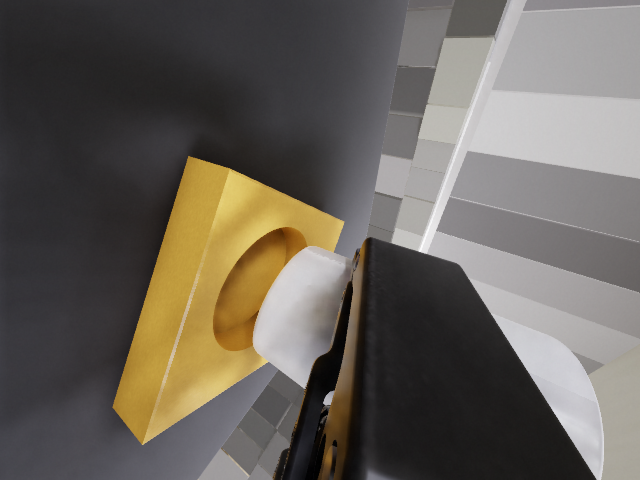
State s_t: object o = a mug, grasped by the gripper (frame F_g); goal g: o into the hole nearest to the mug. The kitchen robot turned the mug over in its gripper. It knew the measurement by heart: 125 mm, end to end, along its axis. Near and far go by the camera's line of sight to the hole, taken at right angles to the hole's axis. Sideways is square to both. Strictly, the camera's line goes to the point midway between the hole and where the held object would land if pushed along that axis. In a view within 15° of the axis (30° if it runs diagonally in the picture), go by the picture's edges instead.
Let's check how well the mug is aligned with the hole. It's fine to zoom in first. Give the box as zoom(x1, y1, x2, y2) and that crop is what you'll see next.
zoom(160, 170, 380, 390)
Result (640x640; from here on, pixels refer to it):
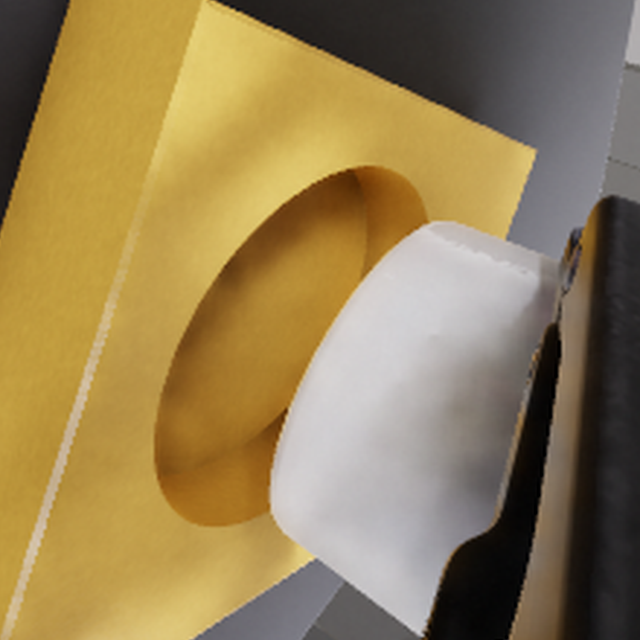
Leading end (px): [376, 366]
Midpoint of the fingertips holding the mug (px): [561, 401]
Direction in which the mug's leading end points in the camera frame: [-0.88, -0.38, 0.29]
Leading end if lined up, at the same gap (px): [346, 356]
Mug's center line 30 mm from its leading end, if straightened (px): [499, 433]
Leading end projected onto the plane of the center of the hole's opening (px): [353, 354]

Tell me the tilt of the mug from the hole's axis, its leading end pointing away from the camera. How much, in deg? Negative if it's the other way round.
-7

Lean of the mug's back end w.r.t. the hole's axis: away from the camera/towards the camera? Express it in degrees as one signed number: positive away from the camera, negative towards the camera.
7

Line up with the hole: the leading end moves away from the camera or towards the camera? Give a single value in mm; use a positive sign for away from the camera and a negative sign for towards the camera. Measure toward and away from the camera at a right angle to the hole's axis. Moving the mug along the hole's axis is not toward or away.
-14

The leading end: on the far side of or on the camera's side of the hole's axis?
Far side
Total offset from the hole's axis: 14 mm
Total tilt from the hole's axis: 7°
